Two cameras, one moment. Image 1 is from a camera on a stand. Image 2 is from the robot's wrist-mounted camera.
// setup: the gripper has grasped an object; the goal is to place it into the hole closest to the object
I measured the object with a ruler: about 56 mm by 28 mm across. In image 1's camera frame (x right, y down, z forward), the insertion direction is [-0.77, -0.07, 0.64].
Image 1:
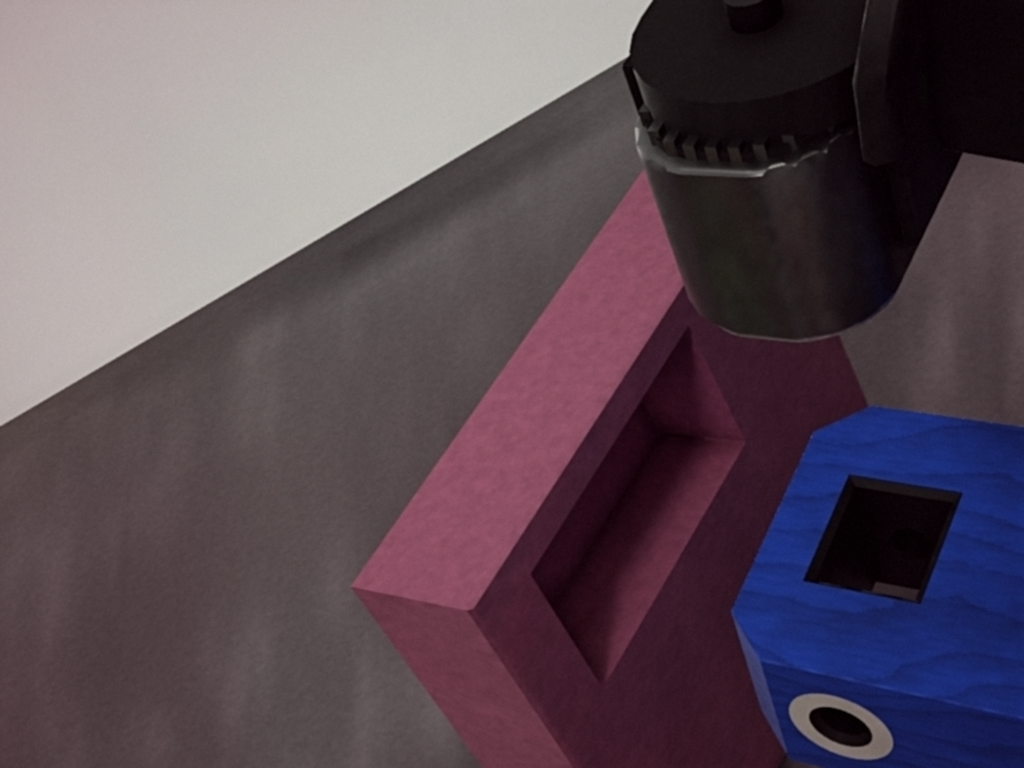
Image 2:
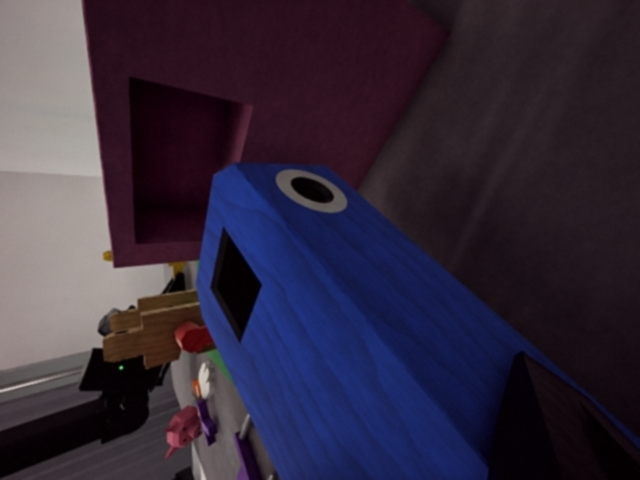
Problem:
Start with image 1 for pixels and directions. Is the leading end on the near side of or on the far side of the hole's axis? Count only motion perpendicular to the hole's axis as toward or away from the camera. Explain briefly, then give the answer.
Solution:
Image 1: leading end at (787,569), hole at (646,503)
Image 2: leading end at (247,230), hole at (188,182)
Let g be the gap along the axis, d the offset away from image 1's camera, and s the offset downward in image 1
s ≈ 7.8 mm
In image 1 it looks 25.5 mm out along the axis: 0.82 g + 0.57 d - 0.01 s = 25.5
In image 2 it looks 12.8 mm across the axis (right is positive): 0.94 d + 0.33 s = 12.8
Solving: g = 23.6 mm, d = 10.9 mm
Answer: far side
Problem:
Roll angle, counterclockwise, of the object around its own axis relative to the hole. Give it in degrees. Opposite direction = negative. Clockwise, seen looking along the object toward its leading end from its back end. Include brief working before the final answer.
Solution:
Across its leading end, its midline runs from (743,669) to (828,478)
Matched to the hole, that would run from (743,670) to (827,477)
So it's rolled about 1° clockwise
Answer: -1
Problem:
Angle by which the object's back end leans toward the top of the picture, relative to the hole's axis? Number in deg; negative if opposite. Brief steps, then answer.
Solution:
Leading end at (787,569)
30 mm back along its center line: (959,602)
If it were straight, that would be at (949,595)
The difference has a component of 5.9 px toward the bottom of the picture
At about 6.17 px/mm, that's 5.9 / 6.17 = 1.0 mm
Its back end leans asin(1.0 / 30) = 2° that way, so its leading end points toward the top of the picture
Answer: -2
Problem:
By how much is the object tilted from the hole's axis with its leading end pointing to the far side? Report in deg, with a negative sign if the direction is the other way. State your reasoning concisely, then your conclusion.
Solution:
Leading end at (787,569)
30 mm back along its center line: (959,602)
If it were straight, that would be at (949,595)
The difference has a component of 14.1 px to the far side
At about 2.64 px/mm, that's 14.1 / 2.64 = 5.3 mm
Its back end leans asin(5.3 / 30) = 10° that way, so its leading end points to the near side
Answer: -10
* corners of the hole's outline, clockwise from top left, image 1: (688,325), (745,442), (602,688), (530,574)
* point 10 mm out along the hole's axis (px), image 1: (693,509)
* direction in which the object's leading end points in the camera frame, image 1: [-0.86, -0.13, 0.49]
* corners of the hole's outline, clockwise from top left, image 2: (128,76), (253,105), (220,239), (134,244)
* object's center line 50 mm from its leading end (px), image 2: (348,369)
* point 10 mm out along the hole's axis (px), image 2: (193,201)
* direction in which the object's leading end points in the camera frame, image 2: [-0.59, -0.65, 0.48]
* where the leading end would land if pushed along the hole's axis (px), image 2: (228,184)
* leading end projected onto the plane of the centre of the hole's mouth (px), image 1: (673,551)
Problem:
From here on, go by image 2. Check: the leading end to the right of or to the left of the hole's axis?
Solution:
right
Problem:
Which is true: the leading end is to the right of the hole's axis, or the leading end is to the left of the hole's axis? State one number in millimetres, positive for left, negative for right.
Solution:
-12.4
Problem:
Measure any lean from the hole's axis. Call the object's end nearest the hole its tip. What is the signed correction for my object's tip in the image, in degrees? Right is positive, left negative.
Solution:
10°
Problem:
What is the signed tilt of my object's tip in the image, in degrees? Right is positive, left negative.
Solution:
-10°
